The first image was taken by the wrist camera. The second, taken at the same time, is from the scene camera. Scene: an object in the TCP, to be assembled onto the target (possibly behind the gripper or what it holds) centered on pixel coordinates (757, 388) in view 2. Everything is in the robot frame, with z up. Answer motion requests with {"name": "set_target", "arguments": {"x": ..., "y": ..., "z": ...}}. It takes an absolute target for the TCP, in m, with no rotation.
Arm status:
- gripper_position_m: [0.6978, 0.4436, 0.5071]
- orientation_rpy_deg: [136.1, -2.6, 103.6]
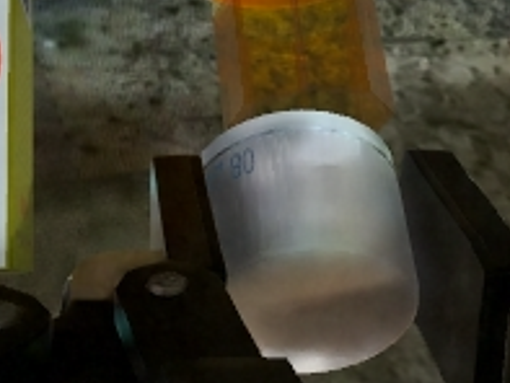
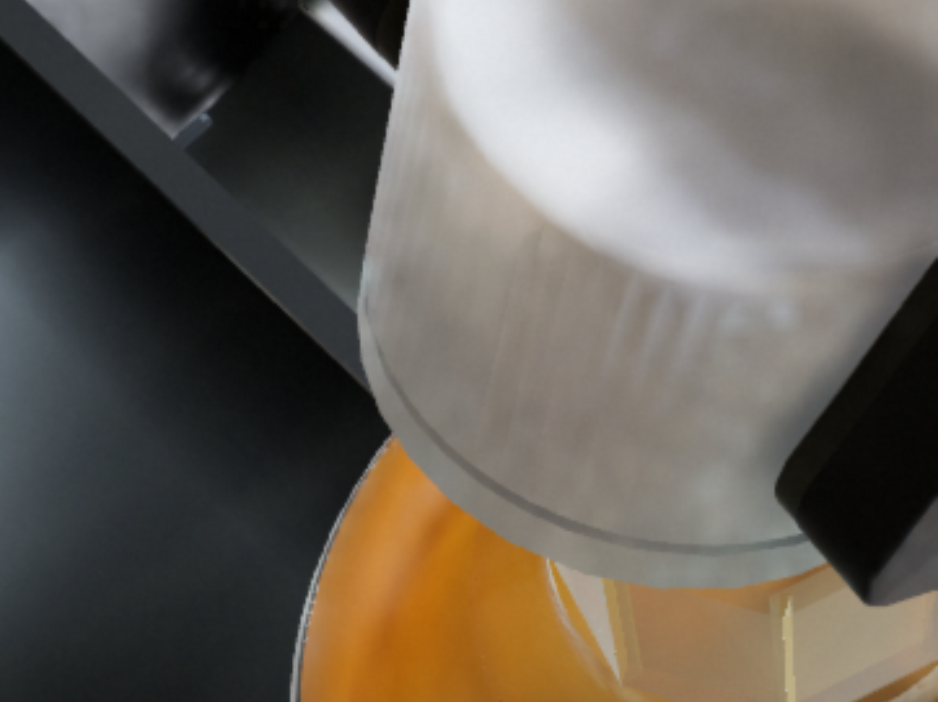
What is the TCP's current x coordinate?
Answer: 0.6978
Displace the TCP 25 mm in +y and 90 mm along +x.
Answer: {"name": "set_target", "arguments": {"x": 0.7878, "y": 0.4686, "z": 0.5071}}
